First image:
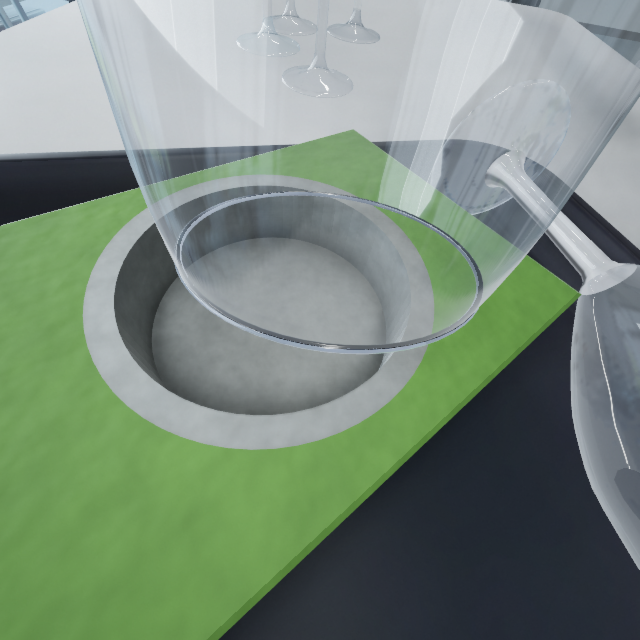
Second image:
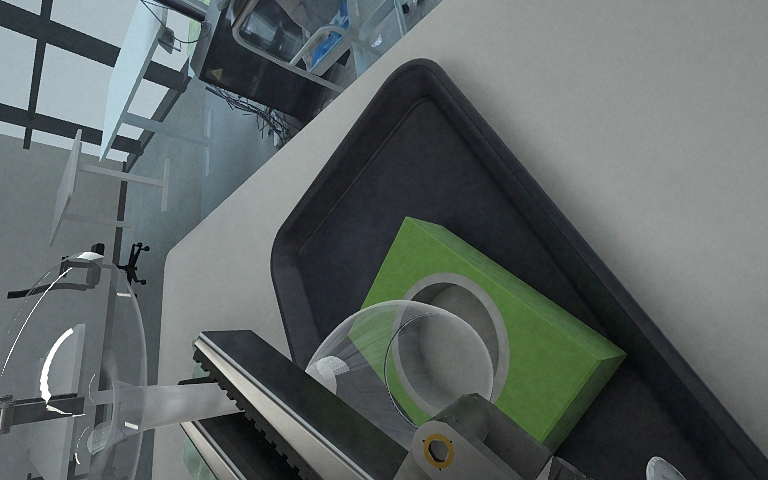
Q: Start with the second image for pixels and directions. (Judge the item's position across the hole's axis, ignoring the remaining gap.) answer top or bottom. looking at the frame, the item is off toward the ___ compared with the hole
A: bottom
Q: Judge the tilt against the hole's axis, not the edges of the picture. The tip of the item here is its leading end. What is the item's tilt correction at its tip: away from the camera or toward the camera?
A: The tip needs 16° toward the camera.
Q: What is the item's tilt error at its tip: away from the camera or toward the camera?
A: The tip is off by 16° away from the camera.
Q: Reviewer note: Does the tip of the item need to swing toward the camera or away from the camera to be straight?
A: The tip needs to swing 16° toward the camera.
